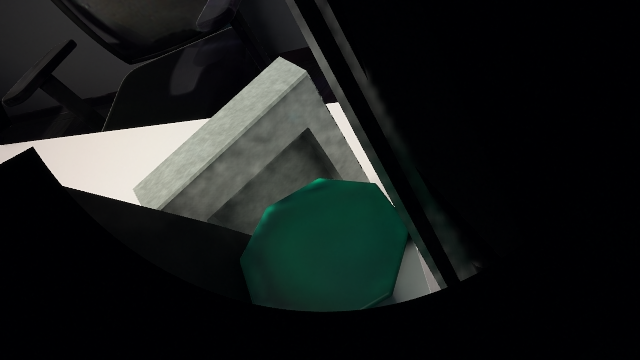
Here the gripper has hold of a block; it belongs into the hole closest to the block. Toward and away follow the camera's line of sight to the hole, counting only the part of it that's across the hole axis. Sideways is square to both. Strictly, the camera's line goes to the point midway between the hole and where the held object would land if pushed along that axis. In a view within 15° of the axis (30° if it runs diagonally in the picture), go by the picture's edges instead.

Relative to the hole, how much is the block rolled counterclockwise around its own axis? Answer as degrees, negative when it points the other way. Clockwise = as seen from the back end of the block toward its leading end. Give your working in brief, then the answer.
Across its leading end, its midline runs from (291, 247) to (346, 215)
Matched to the hole, that would run from (292, 248) to (345, 213)
So it's rolled about 5° clockwise
So: -5

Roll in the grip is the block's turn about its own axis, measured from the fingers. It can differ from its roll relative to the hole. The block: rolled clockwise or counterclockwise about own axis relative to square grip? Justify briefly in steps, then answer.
Across its leading end, its midline runs from (291, 247) to (346, 215)
Square in the fingers, that would run from (293, 248) to (344, 213)
So it's rolled about 6° clockwise
So: clockwise

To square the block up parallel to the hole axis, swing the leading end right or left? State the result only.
left

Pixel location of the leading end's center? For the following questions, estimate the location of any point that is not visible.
(318, 231)

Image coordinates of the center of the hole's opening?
(291, 208)

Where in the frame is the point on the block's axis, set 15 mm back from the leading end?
(339, 271)

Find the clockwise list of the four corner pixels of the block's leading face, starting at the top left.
(260, 209), (323, 173), (363, 247), (315, 275)

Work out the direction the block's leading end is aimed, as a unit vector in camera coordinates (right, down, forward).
[-0.37, -0.62, 0.69]

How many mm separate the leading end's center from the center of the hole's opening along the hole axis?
14.5 mm

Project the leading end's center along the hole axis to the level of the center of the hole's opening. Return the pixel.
(292, 205)

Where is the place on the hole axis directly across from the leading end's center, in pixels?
(317, 234)

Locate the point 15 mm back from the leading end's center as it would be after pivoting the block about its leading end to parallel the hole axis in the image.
(350, 263)
